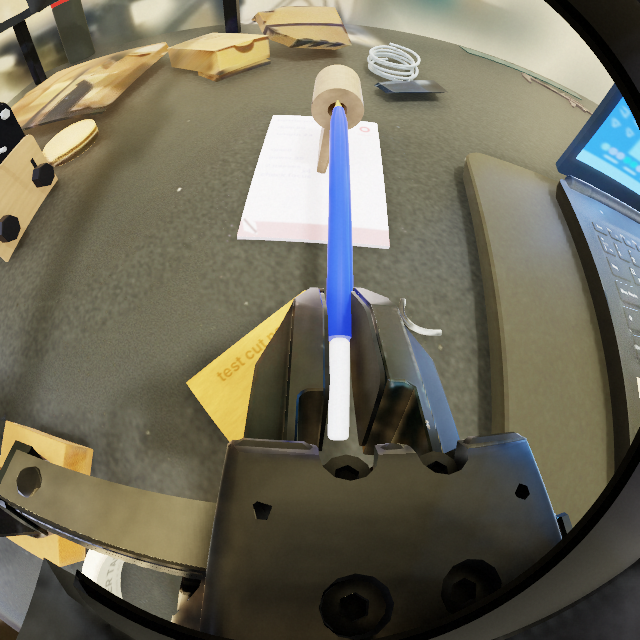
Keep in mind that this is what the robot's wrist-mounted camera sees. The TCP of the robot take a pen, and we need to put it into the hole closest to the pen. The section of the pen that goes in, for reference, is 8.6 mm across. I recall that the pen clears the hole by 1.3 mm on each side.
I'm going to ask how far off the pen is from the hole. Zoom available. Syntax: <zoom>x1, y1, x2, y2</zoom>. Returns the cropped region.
<zoom>280, 50, 380, 150</zoom>
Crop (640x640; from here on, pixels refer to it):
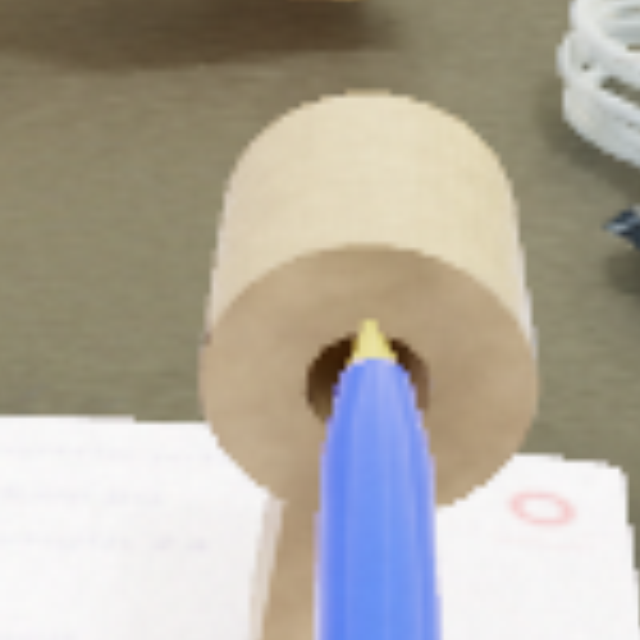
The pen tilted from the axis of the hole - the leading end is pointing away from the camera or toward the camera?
Toward
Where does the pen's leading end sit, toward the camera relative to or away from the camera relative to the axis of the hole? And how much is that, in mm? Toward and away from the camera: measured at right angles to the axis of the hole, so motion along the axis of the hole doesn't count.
Toward, 6.7 mm
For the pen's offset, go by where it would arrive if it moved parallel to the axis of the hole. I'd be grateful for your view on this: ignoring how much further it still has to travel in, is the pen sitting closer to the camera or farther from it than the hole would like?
closer
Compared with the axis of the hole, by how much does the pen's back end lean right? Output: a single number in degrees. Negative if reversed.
0.7
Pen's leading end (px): (370, 324)
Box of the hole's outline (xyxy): [305, 334, 432, 440]
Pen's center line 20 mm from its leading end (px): (372, 449)
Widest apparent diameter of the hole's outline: 128 px
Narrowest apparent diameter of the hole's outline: 105 px
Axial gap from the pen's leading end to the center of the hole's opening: 0.3 mm
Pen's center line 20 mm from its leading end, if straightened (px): (369, 426)
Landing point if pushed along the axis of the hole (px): (370, 322)
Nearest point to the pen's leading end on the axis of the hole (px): (368, 389)
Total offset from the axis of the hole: 6.7 mm
